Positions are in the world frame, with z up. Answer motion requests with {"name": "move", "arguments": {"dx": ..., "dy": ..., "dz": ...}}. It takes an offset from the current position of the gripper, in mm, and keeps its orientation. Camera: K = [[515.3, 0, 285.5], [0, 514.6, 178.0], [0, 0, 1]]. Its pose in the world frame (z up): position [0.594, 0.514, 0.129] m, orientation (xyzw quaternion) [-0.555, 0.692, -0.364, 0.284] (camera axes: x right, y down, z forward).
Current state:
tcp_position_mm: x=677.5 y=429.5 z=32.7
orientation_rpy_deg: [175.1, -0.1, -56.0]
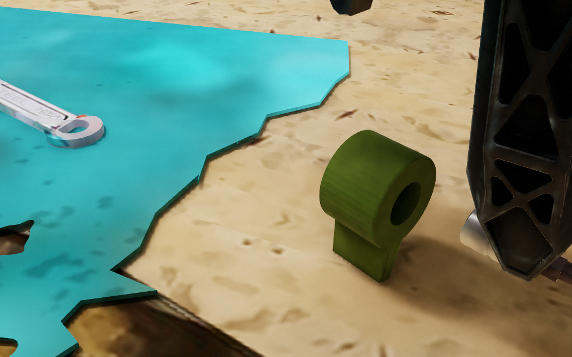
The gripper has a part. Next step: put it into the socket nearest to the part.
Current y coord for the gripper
429.5 mm
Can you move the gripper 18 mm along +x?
{"name": "move", "arguments": {"dx": 18.0, "dy": 0.0, "dz": 0.0}}
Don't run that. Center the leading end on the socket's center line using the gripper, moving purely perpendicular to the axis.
{"name": "move", "arguments": {"dx": 0.0, "dy": 0.0, "dz": -5.1}}
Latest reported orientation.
[175.1, -0.1, -56.0]
